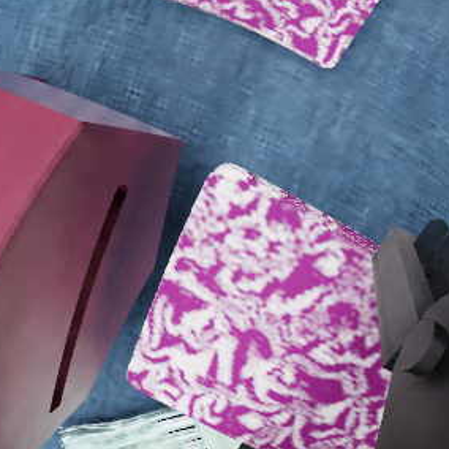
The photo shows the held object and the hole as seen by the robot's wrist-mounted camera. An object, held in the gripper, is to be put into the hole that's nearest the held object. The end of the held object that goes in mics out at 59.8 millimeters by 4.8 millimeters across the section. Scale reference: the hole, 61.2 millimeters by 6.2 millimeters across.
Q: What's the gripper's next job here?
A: Tilt the object's back end 3° toward the camera, pivoting on its leading end. Twist it 12° clockwise, as seen from its back end. Move the object 13.3 mm down in the image and 6.3 mm away from the camera. Then slide it straight in.
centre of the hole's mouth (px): (79, 311)
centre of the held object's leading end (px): (159, 285)
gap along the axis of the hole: 15.4 mm
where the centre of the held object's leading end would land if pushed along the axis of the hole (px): (99, 253)
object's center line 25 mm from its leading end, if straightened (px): (265, 340)
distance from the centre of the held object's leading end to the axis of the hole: 14.7 mm
